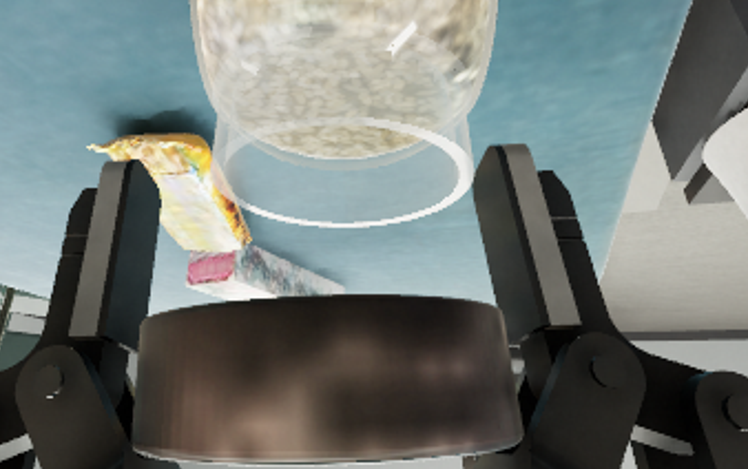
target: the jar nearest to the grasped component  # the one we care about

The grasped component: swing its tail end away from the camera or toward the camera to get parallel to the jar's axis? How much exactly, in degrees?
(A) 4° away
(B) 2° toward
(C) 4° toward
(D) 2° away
C

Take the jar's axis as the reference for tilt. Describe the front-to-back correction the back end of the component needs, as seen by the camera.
Leaning toward the camera

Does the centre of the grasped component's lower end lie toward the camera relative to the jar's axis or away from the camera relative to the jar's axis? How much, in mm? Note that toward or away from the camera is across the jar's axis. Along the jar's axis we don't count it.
toward, 9.3 mm

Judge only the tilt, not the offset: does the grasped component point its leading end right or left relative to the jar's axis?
left

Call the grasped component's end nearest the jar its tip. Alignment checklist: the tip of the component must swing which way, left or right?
right

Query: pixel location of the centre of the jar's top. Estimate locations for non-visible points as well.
(339, 183)

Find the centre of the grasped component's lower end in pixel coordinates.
(319, 321)

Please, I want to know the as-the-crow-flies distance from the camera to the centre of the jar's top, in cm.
12.5 cm

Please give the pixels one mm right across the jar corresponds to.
4.3

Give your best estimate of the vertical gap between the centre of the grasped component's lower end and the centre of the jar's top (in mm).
32.8 mm

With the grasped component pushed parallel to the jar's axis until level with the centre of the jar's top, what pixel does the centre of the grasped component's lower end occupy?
(322, 165)
